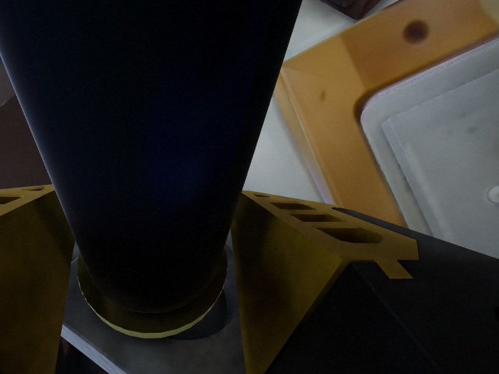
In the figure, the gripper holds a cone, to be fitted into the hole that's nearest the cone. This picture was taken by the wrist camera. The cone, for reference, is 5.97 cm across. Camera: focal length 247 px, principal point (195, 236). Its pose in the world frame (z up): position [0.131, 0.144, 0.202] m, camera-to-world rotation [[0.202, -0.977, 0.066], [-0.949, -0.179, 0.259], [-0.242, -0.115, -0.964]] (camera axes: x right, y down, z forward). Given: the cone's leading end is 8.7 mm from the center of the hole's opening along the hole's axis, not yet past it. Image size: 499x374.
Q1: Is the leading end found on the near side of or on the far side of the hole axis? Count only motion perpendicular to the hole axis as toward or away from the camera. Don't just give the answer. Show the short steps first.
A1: Leading end at (155, 264), hole at (184, 273)
Gap along the axis ≈ 8.7 mm
Pushed straight in, it lands at (154, 274)
Its miss has a component of 8.1 px to the near side
Scale that way ≈ 1.89 px/mm
Offset = 8.1 / 1.89 = 4.3 mm
Answer: Near side
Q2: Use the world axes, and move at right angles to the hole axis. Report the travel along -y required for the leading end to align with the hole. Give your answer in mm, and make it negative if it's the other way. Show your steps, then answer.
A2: Move right ≈ 13.5 mm, along [-0.04, -0.95, -0.32]
Move to the far side ≈ 4.3 mm, along [0.82, 0.15, -0.55]
y: 13.5 × -0.95 + 4.3 × 0.15 = -12.2 mm
Answer: 12.2
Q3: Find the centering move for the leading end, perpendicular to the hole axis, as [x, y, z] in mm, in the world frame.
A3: [3.0, -12.1, -6.7]
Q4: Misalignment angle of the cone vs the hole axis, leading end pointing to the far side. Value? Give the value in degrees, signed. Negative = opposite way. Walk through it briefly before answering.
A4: Leading end at (155, 264)
50 mm back along its center line: (153, 184)
If it were straight, that would be at (169, 174)
The difference has a component of 13.3 px to the near side
At about 2.46 px/mm, that's 13.3 / 2.46 = 5.4 mm
Its back end leans asin(5.4 / 50) = 6° that way, so its leading end points to the far side
Answer: 6
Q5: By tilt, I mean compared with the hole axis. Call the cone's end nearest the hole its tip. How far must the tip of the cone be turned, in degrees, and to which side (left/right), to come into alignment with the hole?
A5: 4 degrees, left
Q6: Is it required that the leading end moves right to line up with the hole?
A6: Yes
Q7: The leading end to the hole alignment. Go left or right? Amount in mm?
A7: 13.5 mm right
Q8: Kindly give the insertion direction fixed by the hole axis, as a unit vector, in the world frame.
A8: [-0.57, 0.29, -0.77]
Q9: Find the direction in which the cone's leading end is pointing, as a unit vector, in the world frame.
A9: [-0.48, 0.24, -0.84]
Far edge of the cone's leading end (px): (171, 211)
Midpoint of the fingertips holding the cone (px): (157, 198)
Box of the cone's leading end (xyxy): [82, 210, 223, 337]
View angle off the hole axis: 30°
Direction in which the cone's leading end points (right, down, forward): [-0.13, 0.52, 0.84]
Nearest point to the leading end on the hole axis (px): (187, 264)
